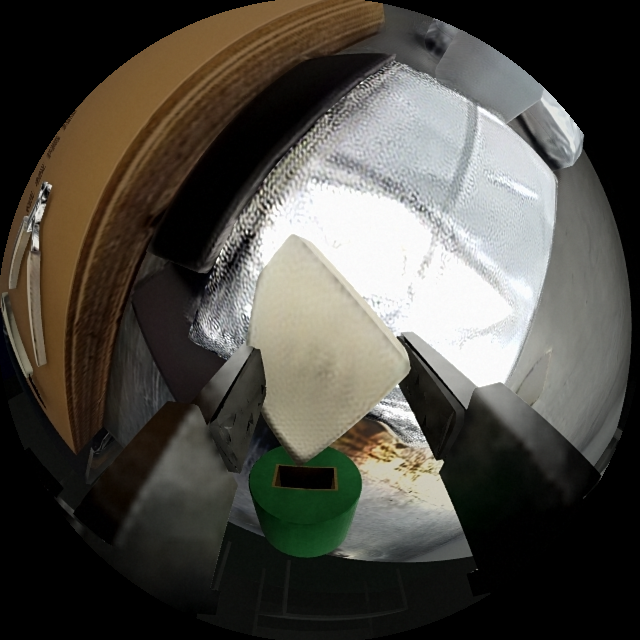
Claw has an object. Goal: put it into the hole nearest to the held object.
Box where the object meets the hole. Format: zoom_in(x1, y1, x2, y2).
zoom_in(100, 160, 440, 500)
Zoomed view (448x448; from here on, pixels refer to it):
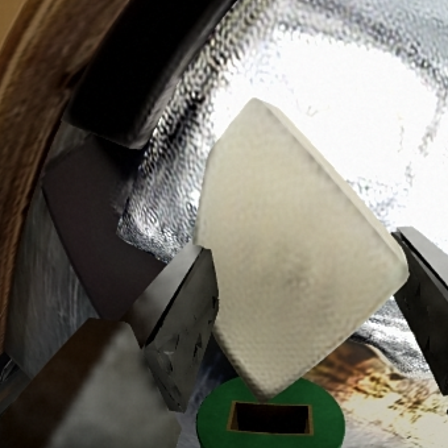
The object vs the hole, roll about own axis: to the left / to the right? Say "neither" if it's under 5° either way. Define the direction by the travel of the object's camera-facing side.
left
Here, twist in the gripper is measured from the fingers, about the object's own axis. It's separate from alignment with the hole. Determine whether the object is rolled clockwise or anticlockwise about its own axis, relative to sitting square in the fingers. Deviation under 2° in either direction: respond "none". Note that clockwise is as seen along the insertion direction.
clockwise
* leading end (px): (269, 391)
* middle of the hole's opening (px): (270, 418)
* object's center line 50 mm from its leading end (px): (270, 226)
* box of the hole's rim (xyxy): [229, 402, 309, 433]
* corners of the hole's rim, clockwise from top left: (235, 402), (307, 405), (309, 433), (229, 429)
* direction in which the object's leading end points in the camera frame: [-0.04, 0.98, 0.18]
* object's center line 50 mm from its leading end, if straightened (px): (271, 226)
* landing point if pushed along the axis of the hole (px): (269, 418)
